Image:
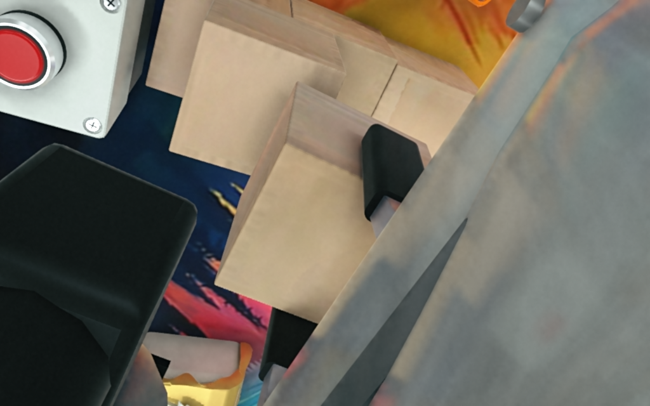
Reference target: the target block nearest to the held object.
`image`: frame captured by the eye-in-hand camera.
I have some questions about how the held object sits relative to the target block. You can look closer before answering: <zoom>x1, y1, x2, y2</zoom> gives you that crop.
<zoom>160, 20, 490, 350</zoom>
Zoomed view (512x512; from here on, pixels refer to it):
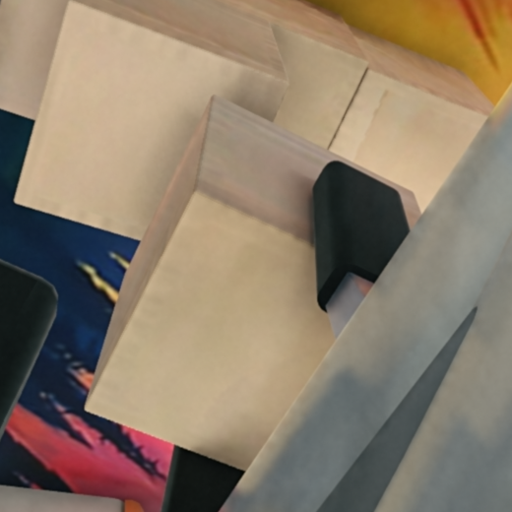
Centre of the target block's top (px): x=285, y=121
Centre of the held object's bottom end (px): x=264, y=234
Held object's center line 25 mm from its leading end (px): x=264, y=281
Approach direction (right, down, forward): [-0.08, -0.55, 0.83]
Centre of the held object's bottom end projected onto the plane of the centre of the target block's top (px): x=246, y=131

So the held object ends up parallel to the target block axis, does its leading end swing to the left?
Yes

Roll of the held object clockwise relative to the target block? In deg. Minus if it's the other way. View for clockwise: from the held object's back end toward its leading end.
4.7

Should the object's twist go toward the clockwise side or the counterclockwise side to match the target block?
counterclockwise

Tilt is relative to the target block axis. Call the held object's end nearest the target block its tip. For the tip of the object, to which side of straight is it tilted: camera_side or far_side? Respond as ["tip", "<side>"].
["tip", "far_side"]

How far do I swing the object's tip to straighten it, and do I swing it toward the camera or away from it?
3.8°, toward the camera

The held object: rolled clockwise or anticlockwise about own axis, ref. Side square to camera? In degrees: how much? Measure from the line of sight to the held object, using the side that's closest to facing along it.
27.0 degrees clockwise
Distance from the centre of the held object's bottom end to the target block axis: 14.0 mm
